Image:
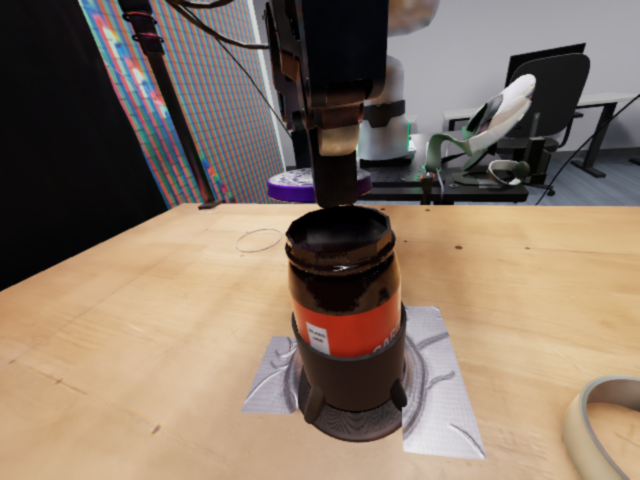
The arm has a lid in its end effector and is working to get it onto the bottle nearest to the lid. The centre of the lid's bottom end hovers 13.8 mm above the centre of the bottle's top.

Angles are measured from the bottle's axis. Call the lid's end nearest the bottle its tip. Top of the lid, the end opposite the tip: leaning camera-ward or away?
Away

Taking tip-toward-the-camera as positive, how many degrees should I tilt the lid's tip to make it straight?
-5 degrees

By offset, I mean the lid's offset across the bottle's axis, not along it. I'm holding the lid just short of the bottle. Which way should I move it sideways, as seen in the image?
Right.

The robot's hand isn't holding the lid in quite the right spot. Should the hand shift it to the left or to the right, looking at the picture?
It should shift it to the right.

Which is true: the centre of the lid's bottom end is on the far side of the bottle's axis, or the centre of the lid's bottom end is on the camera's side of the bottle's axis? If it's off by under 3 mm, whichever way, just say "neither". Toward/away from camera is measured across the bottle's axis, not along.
Far side

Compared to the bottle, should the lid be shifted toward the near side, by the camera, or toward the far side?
Toward the near side, 27.8 mm.
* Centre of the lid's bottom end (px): x=319, y=189
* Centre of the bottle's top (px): x=337, y=224
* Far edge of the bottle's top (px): x=333, y=205
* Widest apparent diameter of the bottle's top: 106 px
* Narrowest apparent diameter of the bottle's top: 46 px
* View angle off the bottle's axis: 64 deg
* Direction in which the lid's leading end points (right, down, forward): [0.06, 0.91, 0.40]
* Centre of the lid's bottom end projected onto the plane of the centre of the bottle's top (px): x=322, y=208
